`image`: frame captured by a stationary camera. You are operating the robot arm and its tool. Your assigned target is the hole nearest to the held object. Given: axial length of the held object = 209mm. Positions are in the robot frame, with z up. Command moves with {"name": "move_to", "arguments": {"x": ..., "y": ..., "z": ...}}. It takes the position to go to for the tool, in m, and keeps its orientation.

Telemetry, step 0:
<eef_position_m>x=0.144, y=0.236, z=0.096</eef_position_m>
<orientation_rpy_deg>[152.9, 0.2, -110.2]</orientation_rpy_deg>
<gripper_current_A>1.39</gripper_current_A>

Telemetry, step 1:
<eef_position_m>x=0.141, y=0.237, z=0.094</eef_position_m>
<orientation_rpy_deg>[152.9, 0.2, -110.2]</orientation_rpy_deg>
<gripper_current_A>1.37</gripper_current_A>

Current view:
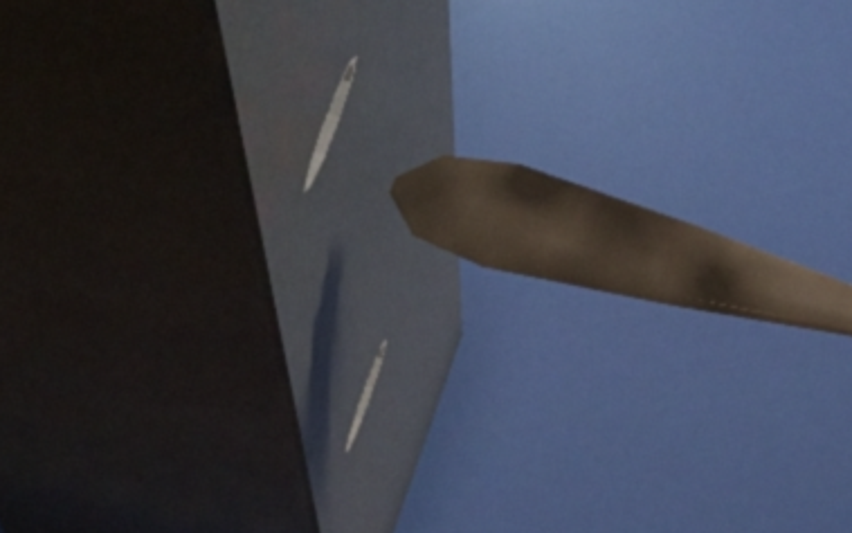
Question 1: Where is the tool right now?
x=0.141, y=0.237, z=0.094
